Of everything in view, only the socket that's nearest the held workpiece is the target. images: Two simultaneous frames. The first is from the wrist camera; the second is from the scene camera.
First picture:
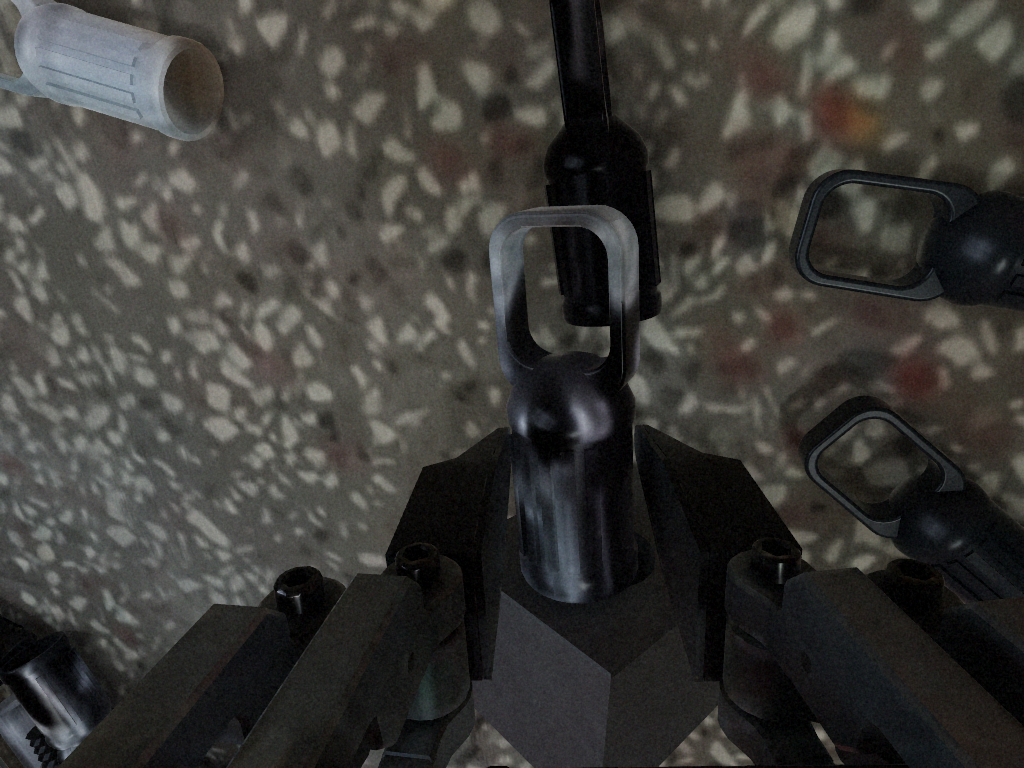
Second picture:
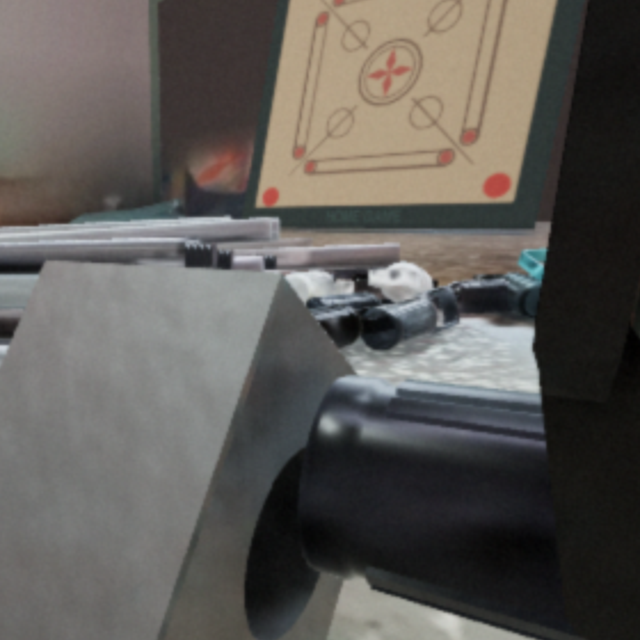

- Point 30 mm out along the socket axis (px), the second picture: (546, 633)
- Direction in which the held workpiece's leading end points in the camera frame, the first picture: [0.08, 0.94, 0.35]
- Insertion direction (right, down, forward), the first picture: [-0.02, 0.94, 0.35]
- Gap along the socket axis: 3.3 mm
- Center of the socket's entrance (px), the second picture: (295, 542)
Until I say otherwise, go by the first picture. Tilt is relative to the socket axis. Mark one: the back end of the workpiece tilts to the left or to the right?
left
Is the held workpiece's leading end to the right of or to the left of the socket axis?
Left
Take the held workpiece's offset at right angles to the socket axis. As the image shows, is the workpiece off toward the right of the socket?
No
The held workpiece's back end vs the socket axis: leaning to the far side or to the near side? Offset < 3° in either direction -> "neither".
neither
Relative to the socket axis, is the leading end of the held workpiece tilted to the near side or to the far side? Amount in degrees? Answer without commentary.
Far side, 1°
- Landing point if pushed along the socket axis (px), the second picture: (310, 465)
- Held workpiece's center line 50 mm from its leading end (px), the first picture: (569, 364)
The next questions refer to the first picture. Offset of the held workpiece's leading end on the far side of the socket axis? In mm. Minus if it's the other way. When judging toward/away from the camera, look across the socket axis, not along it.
-10.5
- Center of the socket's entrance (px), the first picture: (598, 552)
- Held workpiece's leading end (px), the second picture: (332, 471)
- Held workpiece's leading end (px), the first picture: (578, 564)
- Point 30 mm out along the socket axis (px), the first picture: (606, 445)
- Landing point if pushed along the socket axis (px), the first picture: (578, 576)
